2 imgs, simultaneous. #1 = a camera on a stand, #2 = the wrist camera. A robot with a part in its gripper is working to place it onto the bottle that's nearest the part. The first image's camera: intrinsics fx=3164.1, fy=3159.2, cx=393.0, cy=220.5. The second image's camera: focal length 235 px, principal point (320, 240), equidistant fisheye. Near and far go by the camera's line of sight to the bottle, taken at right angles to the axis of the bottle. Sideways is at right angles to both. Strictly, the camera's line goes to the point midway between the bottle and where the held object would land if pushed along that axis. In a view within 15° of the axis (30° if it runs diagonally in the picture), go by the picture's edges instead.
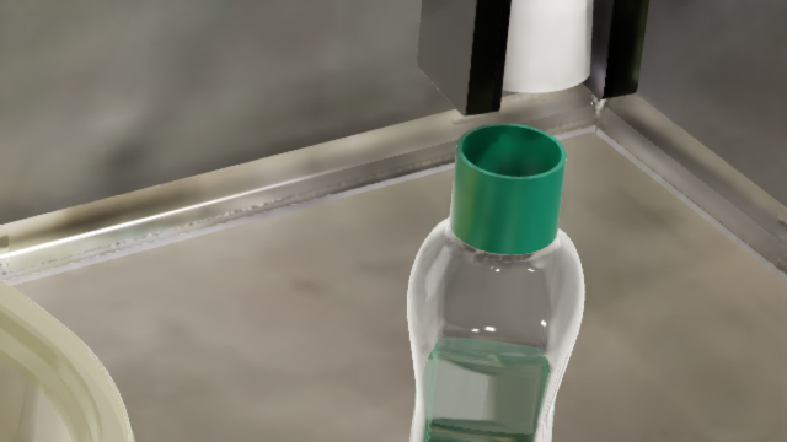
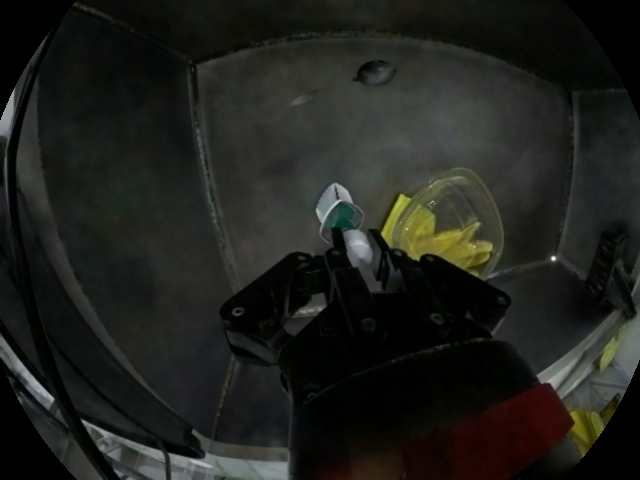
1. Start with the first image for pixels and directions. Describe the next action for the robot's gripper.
Tilt the part's back end 4° right and 6° to the near side, pivoting on its leading end. Shift the part 1 mm left and 3 mm to the far side. Then guide it straight on.
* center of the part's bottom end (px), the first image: (526, 68)
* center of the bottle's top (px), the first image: (511, 150)
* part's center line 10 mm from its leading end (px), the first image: (528, 16)
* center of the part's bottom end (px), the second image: (352, 243)
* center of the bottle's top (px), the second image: (347, 237)
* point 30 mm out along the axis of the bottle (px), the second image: (353, 254)
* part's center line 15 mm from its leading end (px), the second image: (355, 254)
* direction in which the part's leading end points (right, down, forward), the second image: [-0.05, -0.50, 0.86]
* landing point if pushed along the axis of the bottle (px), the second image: (348, 233)
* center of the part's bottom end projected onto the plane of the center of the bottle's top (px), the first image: (516, 159)

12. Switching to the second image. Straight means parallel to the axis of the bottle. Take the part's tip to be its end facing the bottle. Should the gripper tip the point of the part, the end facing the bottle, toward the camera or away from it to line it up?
Away from it
